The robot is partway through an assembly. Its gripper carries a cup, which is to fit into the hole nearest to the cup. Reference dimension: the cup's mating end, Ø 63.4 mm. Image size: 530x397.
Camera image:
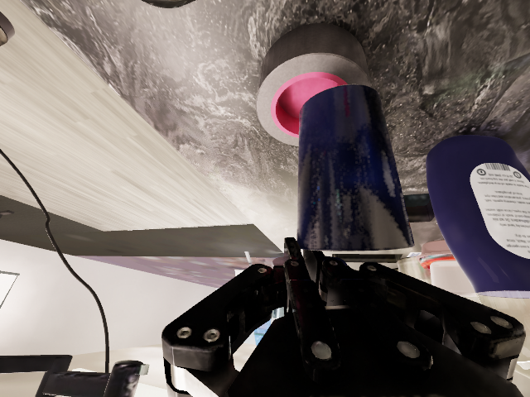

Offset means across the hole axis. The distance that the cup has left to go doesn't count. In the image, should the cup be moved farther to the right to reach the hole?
No

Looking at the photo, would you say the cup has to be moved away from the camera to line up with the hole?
Yes

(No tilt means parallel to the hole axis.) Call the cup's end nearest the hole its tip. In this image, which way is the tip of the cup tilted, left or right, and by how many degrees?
Left, 2 degrees

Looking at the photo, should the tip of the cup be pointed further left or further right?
It should be pointed further right.

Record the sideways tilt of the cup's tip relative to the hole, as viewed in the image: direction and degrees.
Left, 2°

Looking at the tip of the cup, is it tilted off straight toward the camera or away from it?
Toward

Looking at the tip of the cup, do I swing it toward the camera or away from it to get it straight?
Away

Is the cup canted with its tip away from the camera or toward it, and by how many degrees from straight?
Tip toward the camera, 19°
